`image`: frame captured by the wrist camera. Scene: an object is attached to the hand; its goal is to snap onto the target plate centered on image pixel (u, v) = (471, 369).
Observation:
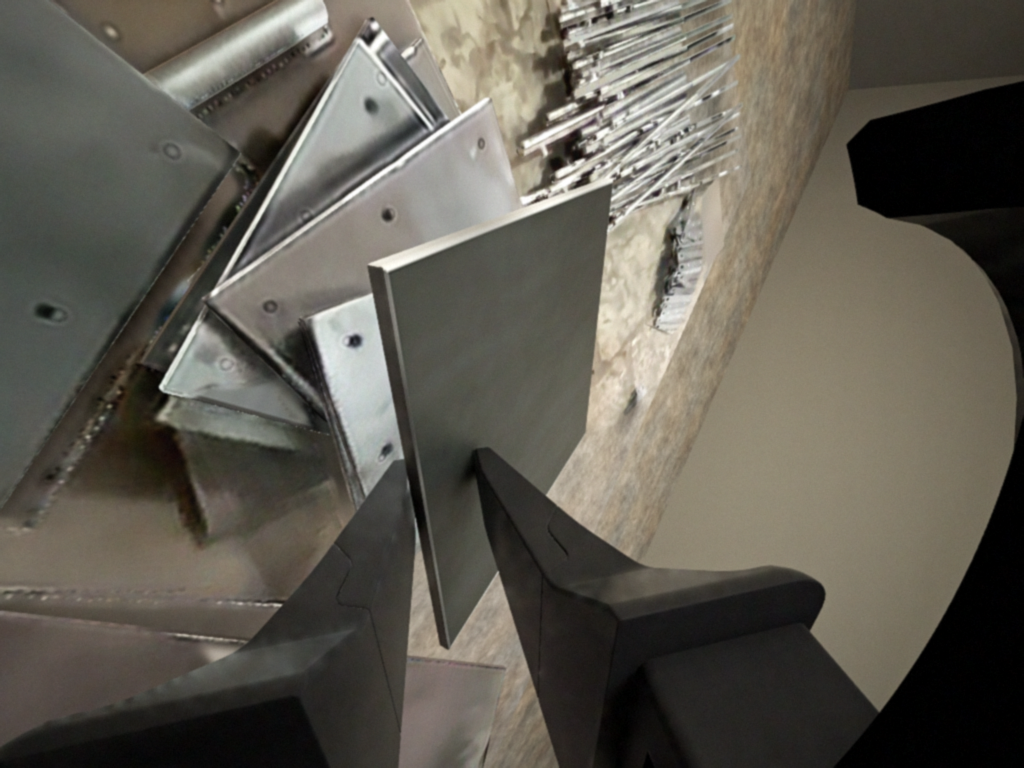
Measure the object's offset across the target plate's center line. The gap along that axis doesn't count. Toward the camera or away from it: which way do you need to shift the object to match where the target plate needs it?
Away
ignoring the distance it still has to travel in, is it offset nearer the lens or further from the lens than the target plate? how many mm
nearer the lens, 15.8 mm
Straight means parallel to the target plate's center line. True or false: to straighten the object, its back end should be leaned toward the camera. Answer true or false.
true
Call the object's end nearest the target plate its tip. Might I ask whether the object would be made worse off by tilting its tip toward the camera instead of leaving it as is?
Yes
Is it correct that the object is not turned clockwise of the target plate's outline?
No
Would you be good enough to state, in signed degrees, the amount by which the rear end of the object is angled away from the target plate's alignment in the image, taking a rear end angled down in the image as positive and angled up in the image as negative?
-5.0°
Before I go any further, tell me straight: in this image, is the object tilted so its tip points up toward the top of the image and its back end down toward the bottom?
No
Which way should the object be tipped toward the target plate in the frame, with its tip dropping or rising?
rising
